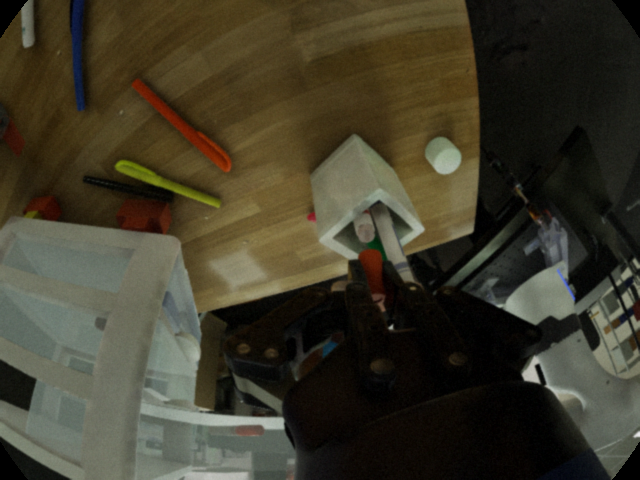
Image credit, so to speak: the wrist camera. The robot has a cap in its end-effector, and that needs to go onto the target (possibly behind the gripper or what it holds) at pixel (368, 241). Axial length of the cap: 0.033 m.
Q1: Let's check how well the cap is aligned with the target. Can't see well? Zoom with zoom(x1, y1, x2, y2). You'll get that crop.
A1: zoom(310, 210, 410, 310)
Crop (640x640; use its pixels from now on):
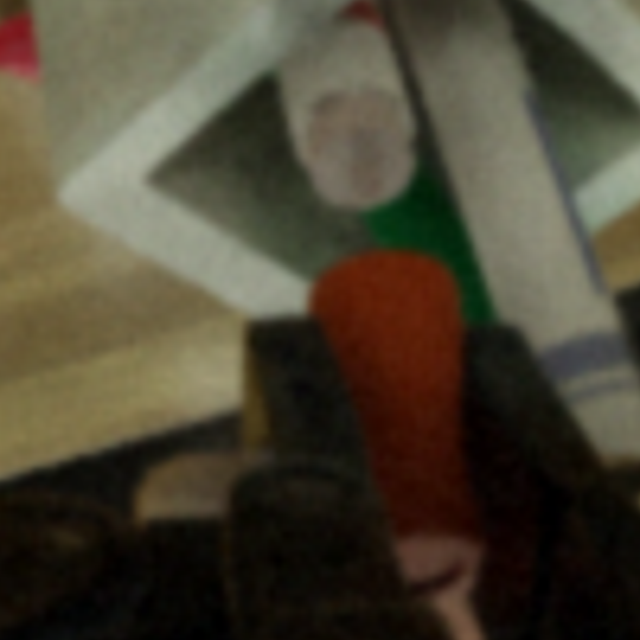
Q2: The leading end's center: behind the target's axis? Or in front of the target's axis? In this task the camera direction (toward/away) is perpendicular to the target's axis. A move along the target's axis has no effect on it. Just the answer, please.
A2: In front
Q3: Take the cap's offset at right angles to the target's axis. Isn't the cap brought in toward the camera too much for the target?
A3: Yes
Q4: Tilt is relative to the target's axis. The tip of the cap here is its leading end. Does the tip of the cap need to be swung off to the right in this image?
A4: No.
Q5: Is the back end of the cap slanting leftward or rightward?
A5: It slants leftward.
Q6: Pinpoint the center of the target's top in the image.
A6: (372, 200)
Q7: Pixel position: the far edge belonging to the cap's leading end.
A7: (394, 342)
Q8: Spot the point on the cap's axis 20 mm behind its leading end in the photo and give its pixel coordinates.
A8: (403, 457)
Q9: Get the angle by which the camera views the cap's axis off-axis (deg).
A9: 51
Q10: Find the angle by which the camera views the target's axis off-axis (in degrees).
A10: 49
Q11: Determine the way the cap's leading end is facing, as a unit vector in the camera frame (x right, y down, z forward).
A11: [0.02, -0.73, 0.68]
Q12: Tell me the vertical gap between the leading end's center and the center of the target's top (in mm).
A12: 15.6
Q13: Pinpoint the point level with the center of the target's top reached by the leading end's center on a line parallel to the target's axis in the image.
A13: (351, 189)
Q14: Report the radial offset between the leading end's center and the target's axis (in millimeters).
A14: 3.3
